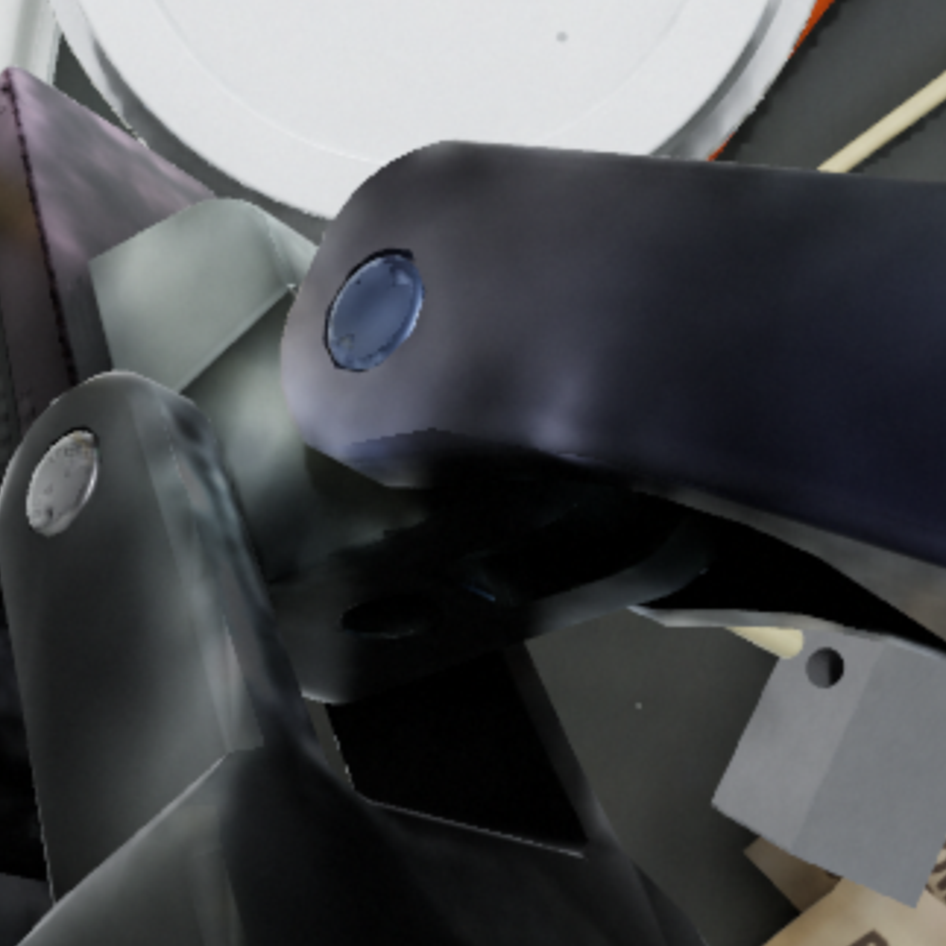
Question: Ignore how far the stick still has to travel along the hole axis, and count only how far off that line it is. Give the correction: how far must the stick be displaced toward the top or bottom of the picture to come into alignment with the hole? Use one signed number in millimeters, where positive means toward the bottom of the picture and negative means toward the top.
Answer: -3.3 mm

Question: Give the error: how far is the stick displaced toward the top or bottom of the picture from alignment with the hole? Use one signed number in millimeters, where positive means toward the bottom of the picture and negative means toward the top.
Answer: +3.3 mm

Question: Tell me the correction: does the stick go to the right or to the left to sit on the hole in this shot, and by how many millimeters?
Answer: To the left, 3.9 millimeters

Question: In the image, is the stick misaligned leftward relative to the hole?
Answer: No

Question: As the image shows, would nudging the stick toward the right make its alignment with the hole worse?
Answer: Yes
